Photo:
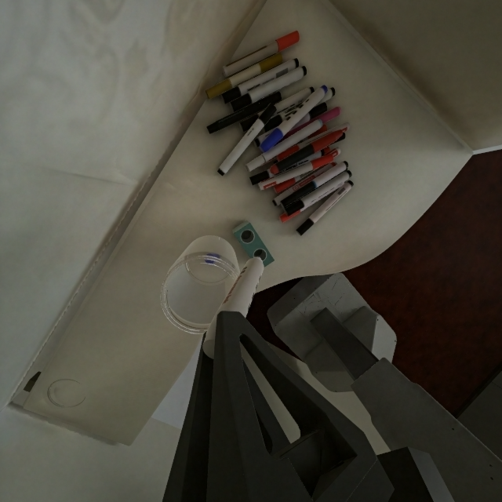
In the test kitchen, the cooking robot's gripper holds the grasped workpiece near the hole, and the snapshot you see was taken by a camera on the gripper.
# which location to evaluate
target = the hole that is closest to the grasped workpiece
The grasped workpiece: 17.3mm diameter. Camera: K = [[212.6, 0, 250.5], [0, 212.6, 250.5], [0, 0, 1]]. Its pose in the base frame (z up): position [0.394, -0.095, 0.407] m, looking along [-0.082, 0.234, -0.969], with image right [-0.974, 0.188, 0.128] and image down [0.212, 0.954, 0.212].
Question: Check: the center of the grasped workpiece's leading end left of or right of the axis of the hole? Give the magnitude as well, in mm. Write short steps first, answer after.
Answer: Leading end at x=259, y=257, hole at x=247, y=236
Gap along the axis ≈ 142.0 mm
Pushed straight in, it lands at x=245, y=237
Its miss has a component of 2.3 px left
Scale that way ≈ 0.59 px/mm
Offset = 2.3 / 0.59 = 3.9 mm
So: Left, 3.9 mm
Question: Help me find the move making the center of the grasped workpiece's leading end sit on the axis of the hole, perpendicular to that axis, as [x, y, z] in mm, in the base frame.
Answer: [-3.9, 0.0, 0.0]
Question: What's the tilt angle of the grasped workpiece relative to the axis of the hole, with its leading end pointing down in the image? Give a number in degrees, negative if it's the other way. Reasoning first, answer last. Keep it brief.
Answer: Leading end at x=259, y=257
50 mm back along its center line: x=248, y=279
If it were straight, that would be at x=269, y=272
The difference has a component of 7.4 px down in the image
At about 1.18 px/mm, that's 7.4 / 1.18 = 6.3 mm
Its rear end leans asin(6.3 / 50) = 7° that way, so its leading end points up in the image
So: -7
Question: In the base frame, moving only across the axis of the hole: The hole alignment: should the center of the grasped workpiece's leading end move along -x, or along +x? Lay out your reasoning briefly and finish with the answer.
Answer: Move right ≈ 3.9 mm, along [-0.98, 0.19, 0.00]
Move down in the image ≈ -0.7 mm, along [0.19, 0.98, 0.00]
x: 3.9 × -0.98 + -0.7 × 0.19 = -4.0 mm
So: -x
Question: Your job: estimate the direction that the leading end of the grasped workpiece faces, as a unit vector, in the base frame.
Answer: [-0.35, -0.06, -0.93]
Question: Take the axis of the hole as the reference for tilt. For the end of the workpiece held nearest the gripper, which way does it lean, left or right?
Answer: left
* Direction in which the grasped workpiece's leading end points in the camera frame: [0.21, -0.33, 0.92]
